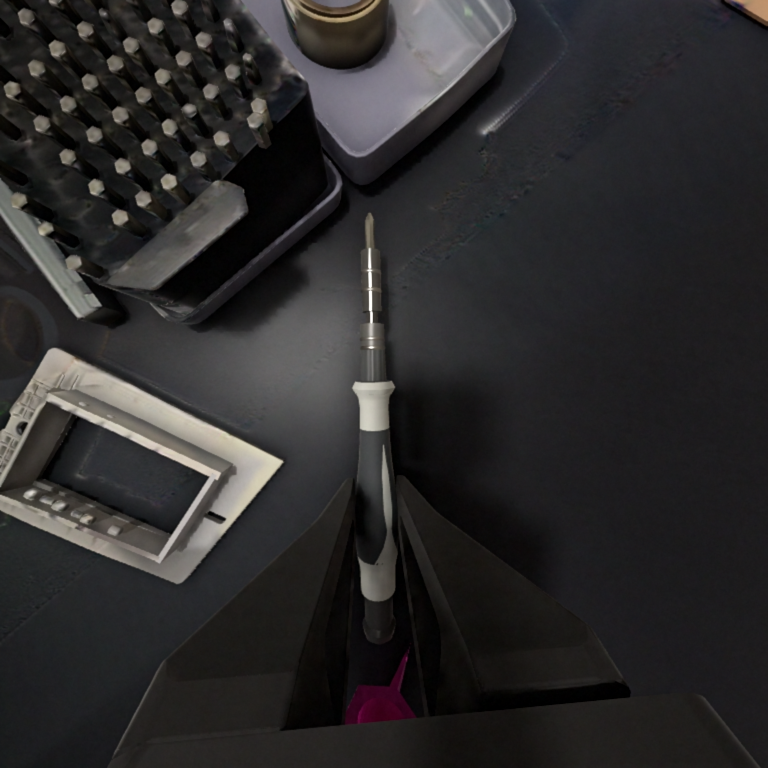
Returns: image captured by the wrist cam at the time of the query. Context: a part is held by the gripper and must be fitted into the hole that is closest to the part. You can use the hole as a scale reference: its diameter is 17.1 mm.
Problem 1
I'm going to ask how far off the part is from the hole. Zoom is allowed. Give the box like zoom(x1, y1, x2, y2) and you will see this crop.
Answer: zoom(210, 408, 570, 768)
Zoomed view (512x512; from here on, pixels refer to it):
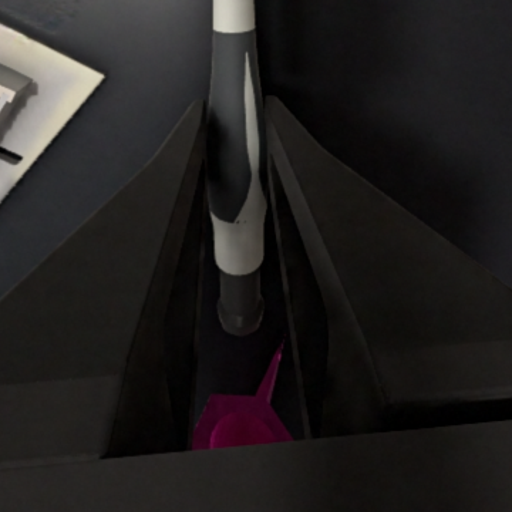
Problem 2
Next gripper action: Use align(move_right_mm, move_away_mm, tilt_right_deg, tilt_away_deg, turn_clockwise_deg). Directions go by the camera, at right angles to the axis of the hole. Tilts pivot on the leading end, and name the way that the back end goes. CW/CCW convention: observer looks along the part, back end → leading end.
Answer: align(9.0, -20.1, 13, 9, 0)
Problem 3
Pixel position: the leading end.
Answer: (240, 315)
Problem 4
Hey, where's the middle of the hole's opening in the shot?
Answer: (245, 452)
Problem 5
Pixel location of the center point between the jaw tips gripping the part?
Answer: (235, 115)
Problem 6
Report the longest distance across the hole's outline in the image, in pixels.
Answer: 92
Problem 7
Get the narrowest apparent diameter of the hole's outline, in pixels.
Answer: 68
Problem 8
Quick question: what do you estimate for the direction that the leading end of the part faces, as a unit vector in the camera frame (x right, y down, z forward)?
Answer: [0.02, 1.00, 0.08]
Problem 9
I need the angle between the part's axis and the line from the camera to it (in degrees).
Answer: 44
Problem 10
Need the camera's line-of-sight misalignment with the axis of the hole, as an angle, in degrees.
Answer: 42
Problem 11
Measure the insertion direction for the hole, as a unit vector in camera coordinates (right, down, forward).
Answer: [-0.23, 0.97, -0.02]
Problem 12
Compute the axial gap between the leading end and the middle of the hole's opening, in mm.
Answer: 12.9
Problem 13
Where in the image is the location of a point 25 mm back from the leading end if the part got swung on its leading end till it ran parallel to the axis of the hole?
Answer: (260, 229)
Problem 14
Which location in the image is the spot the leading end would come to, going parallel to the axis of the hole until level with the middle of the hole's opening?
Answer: (230, 359)
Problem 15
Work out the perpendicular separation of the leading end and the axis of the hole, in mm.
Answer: 22.0
